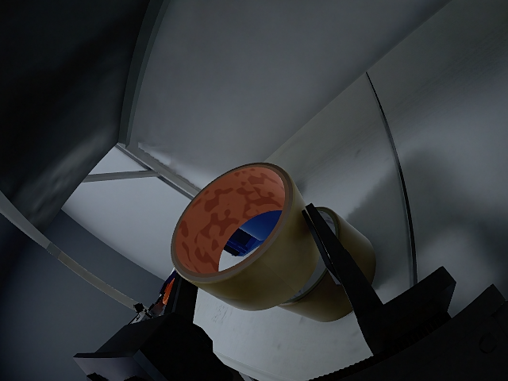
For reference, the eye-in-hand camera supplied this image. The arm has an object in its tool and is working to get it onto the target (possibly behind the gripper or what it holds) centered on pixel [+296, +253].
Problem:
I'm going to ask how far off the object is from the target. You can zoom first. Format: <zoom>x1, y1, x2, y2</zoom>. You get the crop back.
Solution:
<zoom>150, 130, 380, 360</zoom>
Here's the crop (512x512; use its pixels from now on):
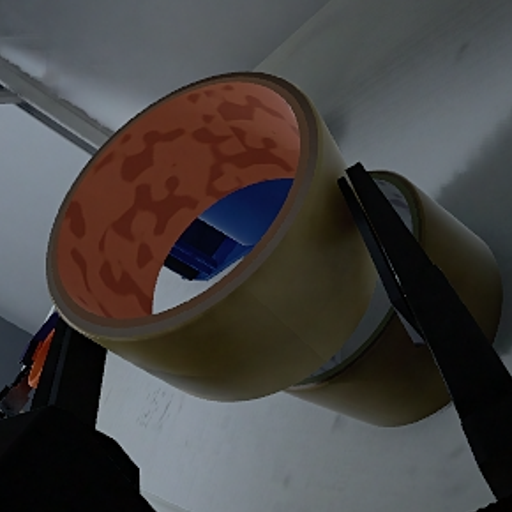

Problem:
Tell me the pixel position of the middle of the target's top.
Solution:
(325, 274)

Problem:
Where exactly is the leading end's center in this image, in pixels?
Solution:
(249, 272)

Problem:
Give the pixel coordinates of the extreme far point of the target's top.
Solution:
(275, 249)

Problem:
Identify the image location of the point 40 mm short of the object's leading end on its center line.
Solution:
(179, 200)

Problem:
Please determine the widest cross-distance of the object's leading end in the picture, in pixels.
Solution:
268 px

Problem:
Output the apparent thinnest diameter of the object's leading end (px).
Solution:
204 px

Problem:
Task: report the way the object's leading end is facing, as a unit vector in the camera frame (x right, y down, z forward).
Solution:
[0.49, 0.66, 0.57]

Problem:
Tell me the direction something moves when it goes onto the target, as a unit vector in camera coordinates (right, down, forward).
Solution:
[0.80, 0.55, 0.26]

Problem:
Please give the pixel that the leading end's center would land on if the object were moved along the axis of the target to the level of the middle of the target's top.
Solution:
(306, 303)

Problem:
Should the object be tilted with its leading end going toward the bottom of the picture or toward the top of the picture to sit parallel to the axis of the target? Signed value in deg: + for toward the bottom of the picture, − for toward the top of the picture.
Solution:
-11

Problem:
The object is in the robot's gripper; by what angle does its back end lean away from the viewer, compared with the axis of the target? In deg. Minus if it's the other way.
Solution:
-24

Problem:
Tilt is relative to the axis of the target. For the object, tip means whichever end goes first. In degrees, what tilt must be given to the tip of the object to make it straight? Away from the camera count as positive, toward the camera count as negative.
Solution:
-24°

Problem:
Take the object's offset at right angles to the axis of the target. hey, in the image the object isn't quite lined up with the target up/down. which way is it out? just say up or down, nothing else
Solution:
down

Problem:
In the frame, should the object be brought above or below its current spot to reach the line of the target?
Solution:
Above
